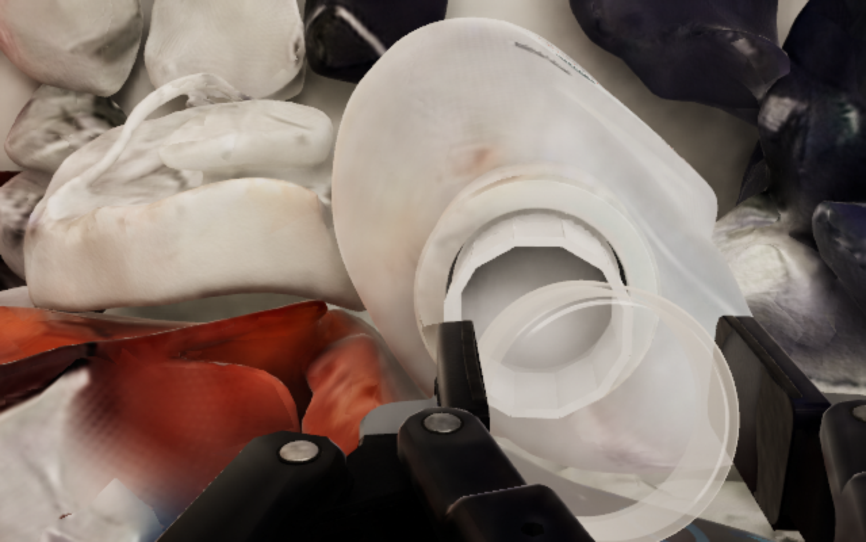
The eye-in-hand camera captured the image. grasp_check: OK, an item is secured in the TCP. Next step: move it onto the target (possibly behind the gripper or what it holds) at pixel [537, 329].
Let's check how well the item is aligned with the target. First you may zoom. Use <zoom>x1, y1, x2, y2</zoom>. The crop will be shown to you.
<zoom>290, 82, 750, 542</zoom>
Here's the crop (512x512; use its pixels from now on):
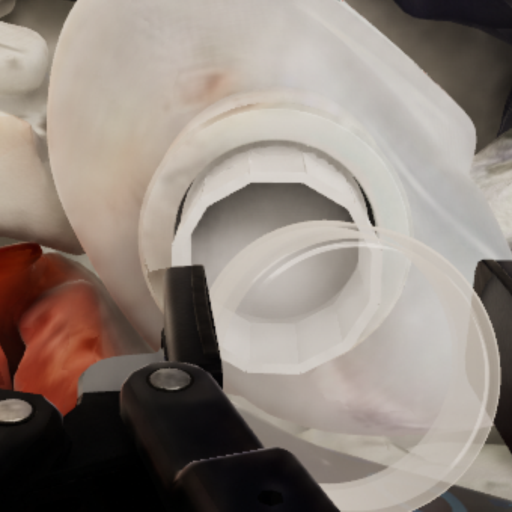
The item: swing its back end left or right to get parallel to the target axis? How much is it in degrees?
left, 8 deg
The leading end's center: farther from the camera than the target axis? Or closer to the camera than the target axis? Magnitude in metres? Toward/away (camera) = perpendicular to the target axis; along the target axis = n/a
farther, 0.0102 m
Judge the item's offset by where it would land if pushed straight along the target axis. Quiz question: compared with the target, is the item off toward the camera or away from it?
Away from it
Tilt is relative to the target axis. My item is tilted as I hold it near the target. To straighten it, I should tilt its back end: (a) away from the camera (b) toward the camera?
a
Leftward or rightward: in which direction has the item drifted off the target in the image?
Rightward
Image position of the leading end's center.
(326, 354)
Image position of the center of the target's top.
(275, 275)
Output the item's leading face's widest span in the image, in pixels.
270 px
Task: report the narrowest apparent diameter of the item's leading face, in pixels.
263 px
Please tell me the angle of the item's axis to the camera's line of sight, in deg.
12 deg
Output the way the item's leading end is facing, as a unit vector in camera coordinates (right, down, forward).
[-0.02, 0.02, 1.00]
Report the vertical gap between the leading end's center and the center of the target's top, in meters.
0.0164 m
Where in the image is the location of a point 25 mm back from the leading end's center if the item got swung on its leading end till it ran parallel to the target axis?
(335, 413)
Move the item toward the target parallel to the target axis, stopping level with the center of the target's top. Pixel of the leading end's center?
(321, 323)
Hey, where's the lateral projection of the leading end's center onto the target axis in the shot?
(276, 301)
